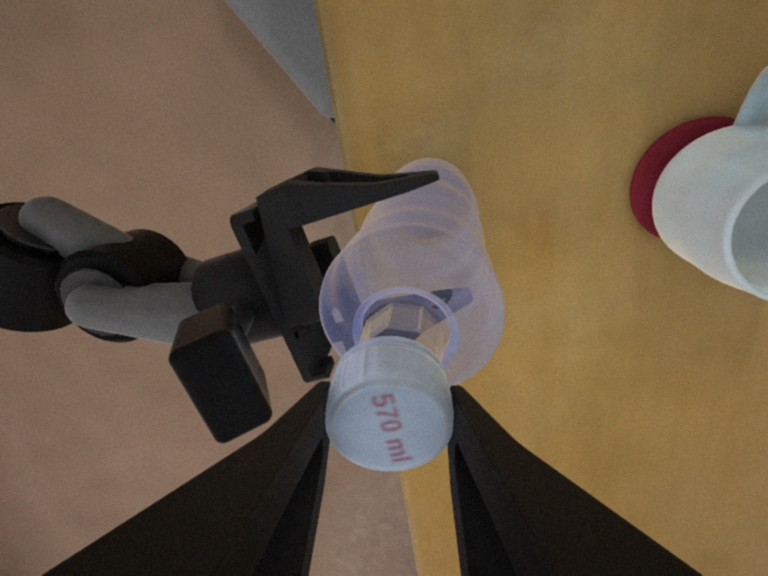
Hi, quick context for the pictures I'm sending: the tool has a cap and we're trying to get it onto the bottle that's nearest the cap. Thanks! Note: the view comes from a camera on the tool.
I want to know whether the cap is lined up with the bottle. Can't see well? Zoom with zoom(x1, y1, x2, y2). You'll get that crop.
zoom(330, 300, 510, 480)
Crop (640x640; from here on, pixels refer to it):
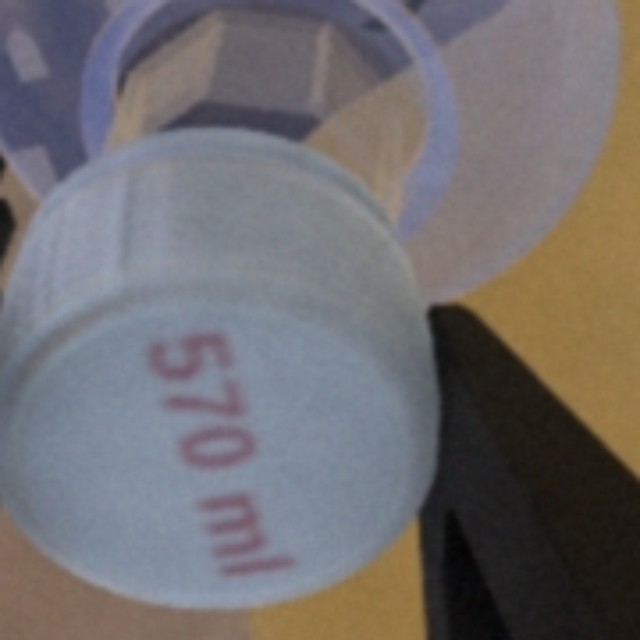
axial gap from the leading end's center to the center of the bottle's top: 9.5 mm
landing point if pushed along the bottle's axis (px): (225, 222)
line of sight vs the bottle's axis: 34°
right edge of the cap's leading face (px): (406, 312)
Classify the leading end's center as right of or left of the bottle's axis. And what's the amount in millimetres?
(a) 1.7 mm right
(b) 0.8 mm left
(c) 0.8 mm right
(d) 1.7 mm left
d
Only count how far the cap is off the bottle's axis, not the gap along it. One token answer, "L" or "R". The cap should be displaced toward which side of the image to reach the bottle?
R
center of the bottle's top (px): (246, 223)
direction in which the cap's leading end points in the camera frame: [0.02, -0.46, 0.89]
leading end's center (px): (212, 288)
